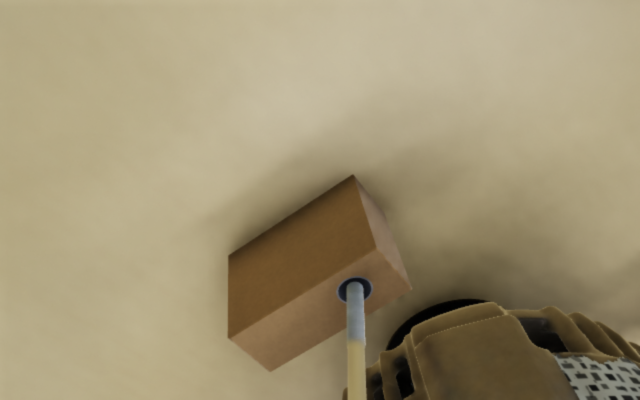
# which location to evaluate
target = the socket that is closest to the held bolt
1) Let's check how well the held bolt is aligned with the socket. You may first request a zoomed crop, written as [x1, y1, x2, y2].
[310, 230, 460, 380]
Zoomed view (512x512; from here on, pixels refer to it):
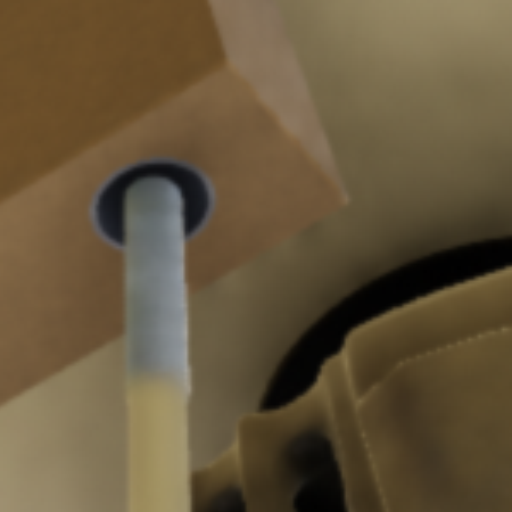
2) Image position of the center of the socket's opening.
[153, 206]
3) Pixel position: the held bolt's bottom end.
[152, 194]
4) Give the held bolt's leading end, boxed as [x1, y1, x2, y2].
[124, 171, 181, 216]
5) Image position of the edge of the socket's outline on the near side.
[142, 164]
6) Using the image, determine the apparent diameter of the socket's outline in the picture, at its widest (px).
115 px
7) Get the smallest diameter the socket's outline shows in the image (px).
84 px
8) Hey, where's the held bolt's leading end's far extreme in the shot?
[158, 216]
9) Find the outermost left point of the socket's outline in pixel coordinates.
[97, 220]
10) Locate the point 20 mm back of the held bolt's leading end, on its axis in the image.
[156, 356]
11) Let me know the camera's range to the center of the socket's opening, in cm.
17.8 cm
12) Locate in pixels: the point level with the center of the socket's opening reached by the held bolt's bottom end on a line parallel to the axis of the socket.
[151, 187]
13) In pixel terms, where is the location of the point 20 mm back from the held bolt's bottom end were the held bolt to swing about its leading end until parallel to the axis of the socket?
[196, 368]
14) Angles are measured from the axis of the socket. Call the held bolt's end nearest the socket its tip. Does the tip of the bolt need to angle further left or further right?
Further left
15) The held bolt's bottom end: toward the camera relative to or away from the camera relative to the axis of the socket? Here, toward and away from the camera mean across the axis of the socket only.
toward
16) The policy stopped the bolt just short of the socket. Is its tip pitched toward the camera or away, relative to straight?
Its tip is pitched away from the camera.
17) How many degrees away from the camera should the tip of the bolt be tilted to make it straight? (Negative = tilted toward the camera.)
-6°
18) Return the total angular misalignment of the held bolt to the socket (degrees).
10°
